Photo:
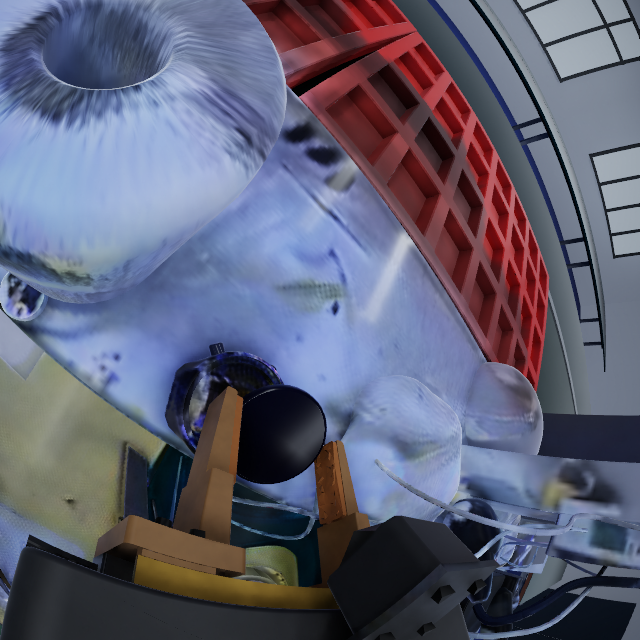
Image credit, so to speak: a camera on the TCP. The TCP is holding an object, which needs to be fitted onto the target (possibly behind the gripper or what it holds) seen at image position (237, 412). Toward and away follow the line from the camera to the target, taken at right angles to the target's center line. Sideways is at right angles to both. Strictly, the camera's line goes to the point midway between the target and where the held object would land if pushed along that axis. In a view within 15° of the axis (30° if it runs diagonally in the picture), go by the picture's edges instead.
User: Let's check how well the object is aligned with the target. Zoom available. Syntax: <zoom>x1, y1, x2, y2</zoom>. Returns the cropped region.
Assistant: <zoom>130, 280, 390, 540</zoom>
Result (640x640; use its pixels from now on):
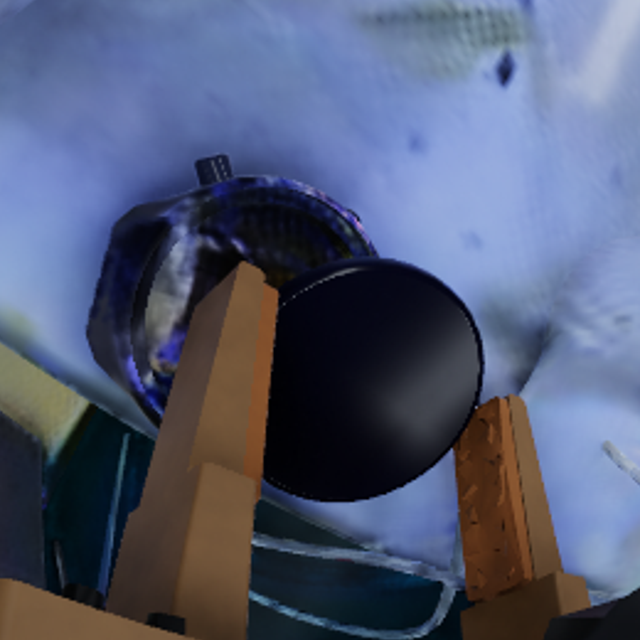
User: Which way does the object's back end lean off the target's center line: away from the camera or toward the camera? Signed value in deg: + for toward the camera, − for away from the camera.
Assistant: +4
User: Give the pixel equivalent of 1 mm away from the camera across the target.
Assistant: 5.6
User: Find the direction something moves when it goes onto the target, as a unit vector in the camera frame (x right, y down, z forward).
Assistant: [-0.62, 0.07, 0.78]
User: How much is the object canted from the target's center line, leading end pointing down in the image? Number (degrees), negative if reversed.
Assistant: -17
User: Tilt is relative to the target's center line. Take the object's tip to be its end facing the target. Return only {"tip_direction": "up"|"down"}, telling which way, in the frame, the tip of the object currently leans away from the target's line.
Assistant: {"tip_direction": "up"}
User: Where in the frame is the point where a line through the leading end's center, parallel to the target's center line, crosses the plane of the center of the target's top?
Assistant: (333, 374)
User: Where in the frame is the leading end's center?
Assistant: (356, 384)
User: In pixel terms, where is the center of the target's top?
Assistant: (263, 325)
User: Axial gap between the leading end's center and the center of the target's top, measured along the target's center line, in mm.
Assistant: 8 mm
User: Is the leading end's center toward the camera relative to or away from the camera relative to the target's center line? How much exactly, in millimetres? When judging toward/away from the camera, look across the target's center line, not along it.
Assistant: away, 16 mm
